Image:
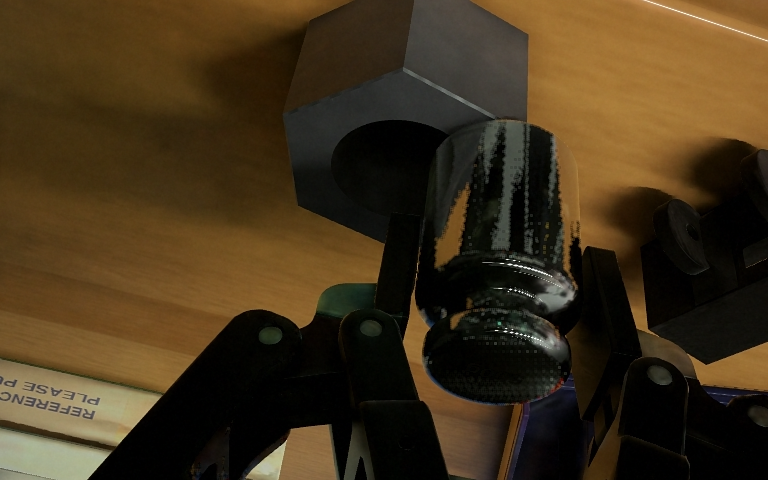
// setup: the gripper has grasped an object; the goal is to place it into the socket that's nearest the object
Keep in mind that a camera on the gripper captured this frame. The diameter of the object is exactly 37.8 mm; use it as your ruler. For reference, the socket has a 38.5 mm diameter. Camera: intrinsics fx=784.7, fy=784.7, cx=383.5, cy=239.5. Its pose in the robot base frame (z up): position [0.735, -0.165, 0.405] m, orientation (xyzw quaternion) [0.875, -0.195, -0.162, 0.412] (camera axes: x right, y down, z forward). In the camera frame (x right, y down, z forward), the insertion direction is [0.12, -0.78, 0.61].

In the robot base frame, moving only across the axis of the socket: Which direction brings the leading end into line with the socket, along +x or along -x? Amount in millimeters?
-x, 25 mm

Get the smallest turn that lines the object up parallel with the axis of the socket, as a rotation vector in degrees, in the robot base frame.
[1, -1, 0]

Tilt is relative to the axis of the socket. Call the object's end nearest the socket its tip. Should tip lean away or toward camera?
toward

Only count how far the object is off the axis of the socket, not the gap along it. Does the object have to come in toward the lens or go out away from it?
out

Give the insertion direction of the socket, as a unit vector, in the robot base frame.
[0.00, 0.00, -1.00]

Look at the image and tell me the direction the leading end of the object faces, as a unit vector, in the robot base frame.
[-0.01, -0.02, -1.00]

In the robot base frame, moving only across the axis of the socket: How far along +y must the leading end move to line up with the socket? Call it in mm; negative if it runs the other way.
9
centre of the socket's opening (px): [402, 173]
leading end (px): [502, 172]
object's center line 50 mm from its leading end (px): [496, 334]
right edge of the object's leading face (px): [576, 178]
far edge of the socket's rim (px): [401, 218]
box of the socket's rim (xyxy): [331, 119, 474, 219]
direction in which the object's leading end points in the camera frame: [0.12, -0.77, 0.63]
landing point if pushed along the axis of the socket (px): [502, 170]
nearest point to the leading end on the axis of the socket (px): [402, 174]
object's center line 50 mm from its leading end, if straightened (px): [495, 337]
